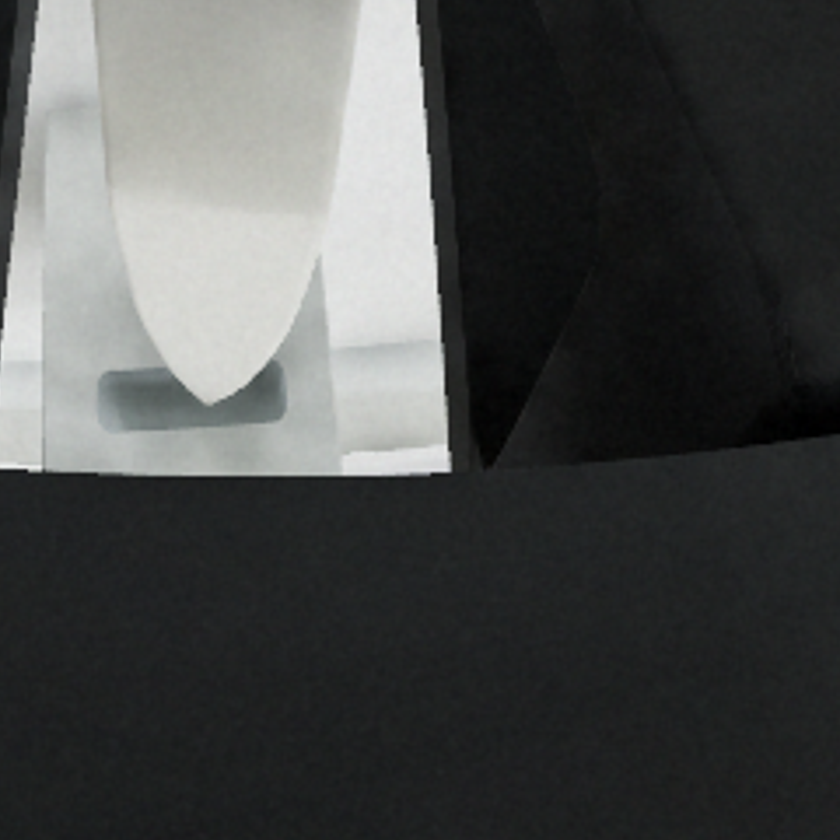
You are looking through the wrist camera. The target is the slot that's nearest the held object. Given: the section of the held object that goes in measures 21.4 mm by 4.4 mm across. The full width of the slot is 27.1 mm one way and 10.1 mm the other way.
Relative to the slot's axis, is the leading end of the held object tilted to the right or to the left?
Left
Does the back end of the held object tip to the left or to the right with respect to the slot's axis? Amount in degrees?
Right, 6°
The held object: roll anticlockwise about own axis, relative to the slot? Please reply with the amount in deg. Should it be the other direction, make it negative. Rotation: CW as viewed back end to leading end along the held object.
-14
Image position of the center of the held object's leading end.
(209, 394)
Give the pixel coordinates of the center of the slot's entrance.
(191, 396)
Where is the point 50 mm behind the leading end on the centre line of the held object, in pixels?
(217, 245)
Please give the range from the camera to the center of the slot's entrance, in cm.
24.3 cm
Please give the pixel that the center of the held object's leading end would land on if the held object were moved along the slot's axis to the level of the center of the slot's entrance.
(209, 394)
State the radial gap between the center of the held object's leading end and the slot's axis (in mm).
3 mm
